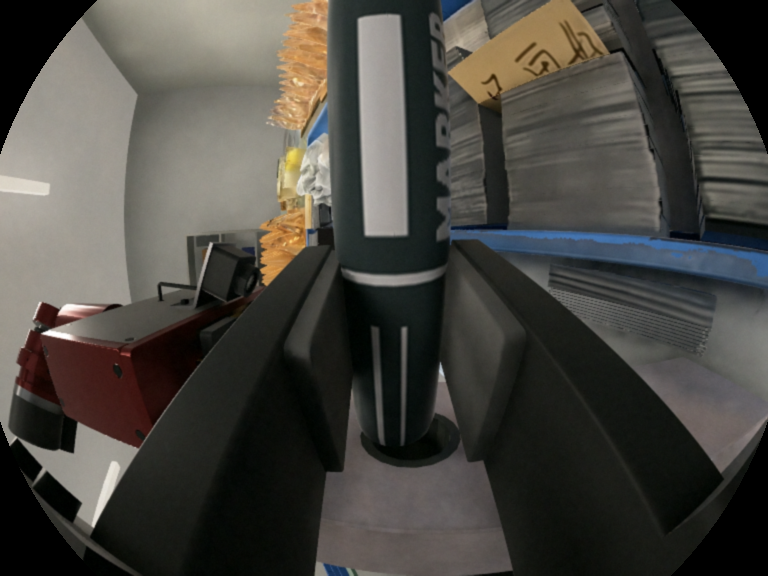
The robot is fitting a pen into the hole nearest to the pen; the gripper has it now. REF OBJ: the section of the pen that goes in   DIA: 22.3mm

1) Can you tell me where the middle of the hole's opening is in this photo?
[410, 434]
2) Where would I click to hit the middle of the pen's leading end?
[394, 418]
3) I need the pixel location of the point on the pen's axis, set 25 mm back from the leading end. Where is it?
[394, 349]
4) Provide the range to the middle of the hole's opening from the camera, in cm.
8.6 cm
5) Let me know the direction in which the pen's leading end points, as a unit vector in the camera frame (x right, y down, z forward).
[0.03, 0.93, 0.37]
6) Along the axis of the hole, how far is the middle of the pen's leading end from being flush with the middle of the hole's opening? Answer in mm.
4.7 mm
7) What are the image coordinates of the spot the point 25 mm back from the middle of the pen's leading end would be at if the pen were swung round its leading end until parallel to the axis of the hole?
[394, 338]
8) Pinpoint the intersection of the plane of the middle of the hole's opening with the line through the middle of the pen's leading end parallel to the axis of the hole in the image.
[395, 431]
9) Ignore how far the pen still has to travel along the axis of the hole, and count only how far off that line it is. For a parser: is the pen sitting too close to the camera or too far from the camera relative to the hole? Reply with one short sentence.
It is too far from the camera.
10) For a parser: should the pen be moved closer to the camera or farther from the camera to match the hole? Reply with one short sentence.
It should be moved closer to the camera.
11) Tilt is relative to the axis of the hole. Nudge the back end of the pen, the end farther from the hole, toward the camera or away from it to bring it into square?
Away from it
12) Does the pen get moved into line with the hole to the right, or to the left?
right
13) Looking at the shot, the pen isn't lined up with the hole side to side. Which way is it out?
Left
